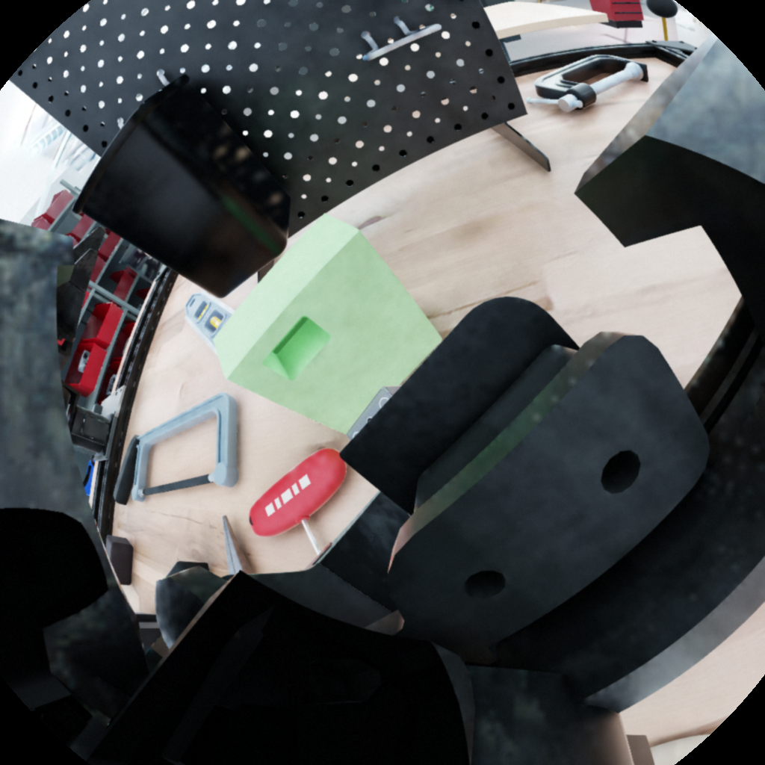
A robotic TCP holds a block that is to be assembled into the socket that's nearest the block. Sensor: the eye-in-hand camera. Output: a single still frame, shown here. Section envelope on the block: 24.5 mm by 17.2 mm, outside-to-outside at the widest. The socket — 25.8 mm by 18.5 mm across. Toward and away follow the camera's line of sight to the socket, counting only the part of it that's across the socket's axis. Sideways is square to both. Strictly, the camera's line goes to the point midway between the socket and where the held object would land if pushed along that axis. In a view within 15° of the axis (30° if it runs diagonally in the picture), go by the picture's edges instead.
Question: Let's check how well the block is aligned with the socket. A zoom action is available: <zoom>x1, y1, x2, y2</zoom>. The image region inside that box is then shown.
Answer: <zoom>220, 260, 430, 470</zoom>
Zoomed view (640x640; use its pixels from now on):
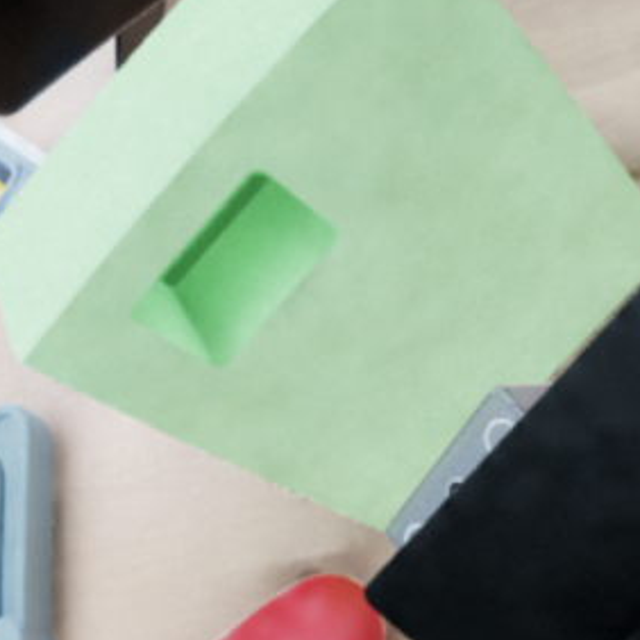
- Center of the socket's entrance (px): [236, 273]
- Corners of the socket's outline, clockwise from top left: [256, 165], [343, 234], [221, 370], [125, 316]
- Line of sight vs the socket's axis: 39°
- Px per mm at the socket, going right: 7.5
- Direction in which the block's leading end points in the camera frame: [-0.60, -0.69, 0.41]

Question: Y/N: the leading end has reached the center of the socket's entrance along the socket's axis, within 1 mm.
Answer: No
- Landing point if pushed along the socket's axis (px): [341, 288]
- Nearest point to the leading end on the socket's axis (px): [360, 452]

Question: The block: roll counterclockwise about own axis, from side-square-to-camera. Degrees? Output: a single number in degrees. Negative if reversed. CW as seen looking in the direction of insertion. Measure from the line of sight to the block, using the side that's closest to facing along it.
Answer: 31

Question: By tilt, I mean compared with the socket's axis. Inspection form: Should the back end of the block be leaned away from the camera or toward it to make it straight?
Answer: The back end should be leaned 13° toward the camera.

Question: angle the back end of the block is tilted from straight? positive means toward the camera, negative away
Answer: -13°

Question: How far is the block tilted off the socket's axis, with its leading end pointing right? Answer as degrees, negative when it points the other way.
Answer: -1

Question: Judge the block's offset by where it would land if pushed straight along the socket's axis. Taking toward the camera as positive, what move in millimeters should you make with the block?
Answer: 14 mm

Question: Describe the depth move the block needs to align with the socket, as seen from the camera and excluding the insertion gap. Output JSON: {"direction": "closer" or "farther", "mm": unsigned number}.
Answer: {"direction": "closer", "mm": 14}

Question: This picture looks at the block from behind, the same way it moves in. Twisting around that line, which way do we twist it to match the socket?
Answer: Clockwise.
